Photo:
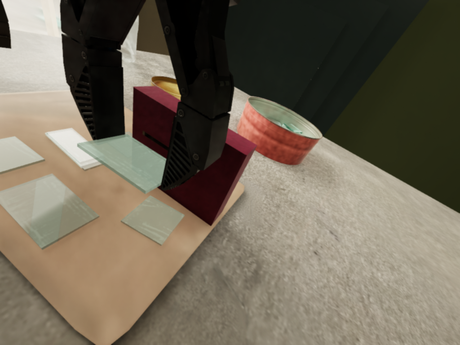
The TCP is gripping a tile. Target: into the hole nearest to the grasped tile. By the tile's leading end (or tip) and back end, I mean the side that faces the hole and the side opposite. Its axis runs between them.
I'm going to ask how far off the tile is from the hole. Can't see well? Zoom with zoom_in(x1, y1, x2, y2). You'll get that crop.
zoom_in(70, 50, 230, 210)
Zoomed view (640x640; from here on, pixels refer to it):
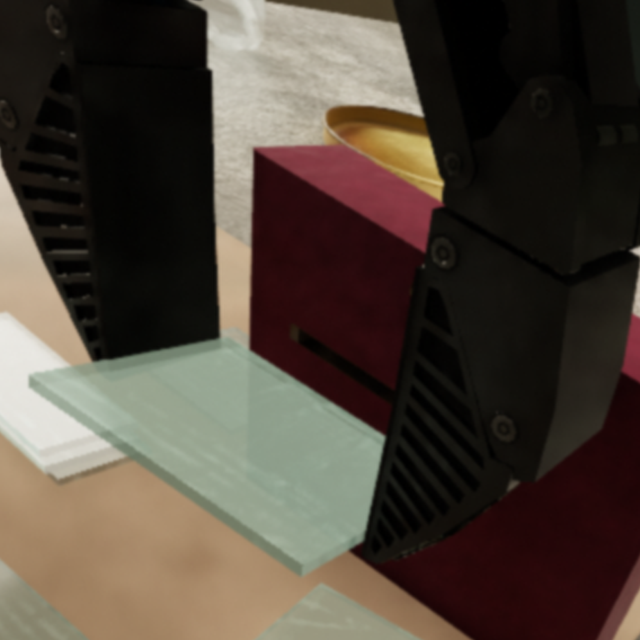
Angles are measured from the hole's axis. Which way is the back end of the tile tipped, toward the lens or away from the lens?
Toward the lens
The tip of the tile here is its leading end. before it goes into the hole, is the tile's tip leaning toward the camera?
no
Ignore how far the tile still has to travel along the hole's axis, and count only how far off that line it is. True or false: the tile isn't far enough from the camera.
True
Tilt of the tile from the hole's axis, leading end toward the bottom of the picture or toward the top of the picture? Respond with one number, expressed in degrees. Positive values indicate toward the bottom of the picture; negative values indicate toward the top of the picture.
3
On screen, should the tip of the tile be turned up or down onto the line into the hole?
up
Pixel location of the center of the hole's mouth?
(397,400)
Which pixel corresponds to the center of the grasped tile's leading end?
(336,410)
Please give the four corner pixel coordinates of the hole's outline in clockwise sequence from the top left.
(299,328), (504,463), (500,476), (298,342)
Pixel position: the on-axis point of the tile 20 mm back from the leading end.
(267,434)
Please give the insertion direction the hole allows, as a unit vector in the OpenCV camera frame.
[0.44, -0.42, 0.80]
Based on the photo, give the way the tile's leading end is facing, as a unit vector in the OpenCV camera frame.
[0.38, -0.36, 0.85]
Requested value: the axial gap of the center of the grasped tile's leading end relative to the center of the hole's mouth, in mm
22.2
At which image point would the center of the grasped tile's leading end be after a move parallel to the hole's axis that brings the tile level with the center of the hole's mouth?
(400,384)
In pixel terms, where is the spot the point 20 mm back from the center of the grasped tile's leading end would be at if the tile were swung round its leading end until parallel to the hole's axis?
(265,440)
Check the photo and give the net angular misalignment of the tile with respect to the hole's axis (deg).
6
